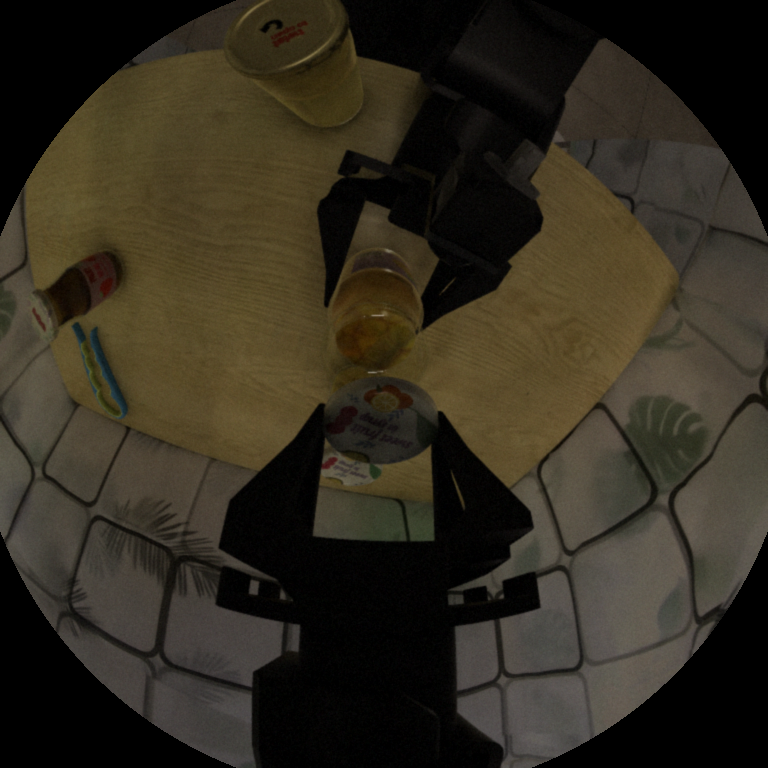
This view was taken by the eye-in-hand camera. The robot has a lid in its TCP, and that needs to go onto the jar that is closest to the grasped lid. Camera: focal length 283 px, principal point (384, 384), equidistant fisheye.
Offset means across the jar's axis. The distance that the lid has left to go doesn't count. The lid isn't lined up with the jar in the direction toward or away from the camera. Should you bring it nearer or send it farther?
Nearer
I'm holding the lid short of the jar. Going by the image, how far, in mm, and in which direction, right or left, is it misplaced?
3 mm, right
